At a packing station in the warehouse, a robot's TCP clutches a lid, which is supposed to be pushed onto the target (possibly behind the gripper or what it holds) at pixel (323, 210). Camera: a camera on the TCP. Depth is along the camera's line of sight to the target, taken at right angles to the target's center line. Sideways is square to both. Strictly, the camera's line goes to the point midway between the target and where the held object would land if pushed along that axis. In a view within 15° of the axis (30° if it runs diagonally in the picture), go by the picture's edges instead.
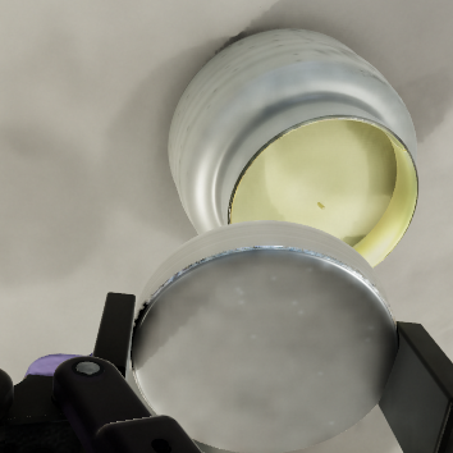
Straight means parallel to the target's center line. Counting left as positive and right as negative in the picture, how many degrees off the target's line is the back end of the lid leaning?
9°
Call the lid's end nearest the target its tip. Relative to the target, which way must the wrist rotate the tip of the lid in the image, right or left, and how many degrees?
Left, 9 degrees
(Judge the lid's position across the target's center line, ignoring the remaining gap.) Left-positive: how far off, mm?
30.8 mm
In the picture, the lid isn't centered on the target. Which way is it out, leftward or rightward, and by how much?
Leftward, 30.8 mm
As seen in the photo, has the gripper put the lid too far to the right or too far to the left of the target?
It has put it too far to the left.
